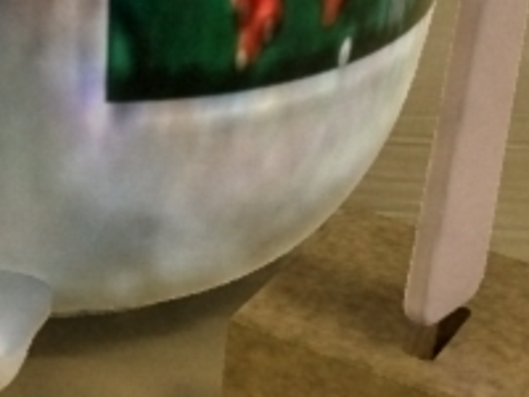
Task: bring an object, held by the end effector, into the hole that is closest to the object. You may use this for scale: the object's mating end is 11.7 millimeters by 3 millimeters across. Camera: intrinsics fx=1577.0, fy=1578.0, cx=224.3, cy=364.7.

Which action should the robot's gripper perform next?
Turn the object 11.9° counterclockwise, as seen from its back end. Then guide it straight in.
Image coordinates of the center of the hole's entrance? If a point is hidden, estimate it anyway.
x=437, y=330
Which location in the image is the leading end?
x=440, y=309
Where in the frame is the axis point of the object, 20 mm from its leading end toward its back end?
x=470, y=140
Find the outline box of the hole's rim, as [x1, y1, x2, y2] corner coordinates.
[402, 302, 471, 360]
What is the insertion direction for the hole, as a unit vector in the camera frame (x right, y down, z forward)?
[-0.08, 0.82, 0.57]
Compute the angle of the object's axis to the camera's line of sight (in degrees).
57.7
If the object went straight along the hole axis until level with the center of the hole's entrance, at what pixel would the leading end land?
x=436, y=330
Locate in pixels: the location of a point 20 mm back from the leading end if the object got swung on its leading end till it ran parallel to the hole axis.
x=472, y=139
